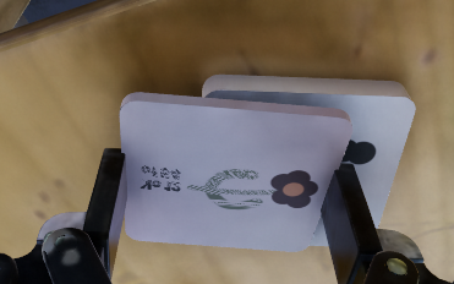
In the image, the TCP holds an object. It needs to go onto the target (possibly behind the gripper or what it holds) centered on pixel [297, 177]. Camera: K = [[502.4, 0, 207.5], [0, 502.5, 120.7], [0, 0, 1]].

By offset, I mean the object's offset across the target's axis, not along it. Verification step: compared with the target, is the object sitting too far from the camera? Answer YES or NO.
NO

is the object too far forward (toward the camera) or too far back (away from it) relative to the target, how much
too far forward, 10 mm

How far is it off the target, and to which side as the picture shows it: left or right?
24 mm to the left

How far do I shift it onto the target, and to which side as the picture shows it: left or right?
24 mm to the right

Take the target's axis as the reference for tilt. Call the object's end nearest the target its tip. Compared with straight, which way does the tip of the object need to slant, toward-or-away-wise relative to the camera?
Away from the camera

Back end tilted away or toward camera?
away

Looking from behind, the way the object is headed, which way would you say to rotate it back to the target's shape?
Counterclockwise.

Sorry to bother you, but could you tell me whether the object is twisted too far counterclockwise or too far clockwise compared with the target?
Clockwise

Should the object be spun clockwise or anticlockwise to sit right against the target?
anticlockwise

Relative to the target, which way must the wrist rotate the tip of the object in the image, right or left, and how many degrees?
Left, 3 degrees

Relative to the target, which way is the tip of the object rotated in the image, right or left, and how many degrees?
Right, 3 degrees

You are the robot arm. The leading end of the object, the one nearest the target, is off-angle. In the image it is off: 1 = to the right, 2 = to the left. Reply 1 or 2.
1
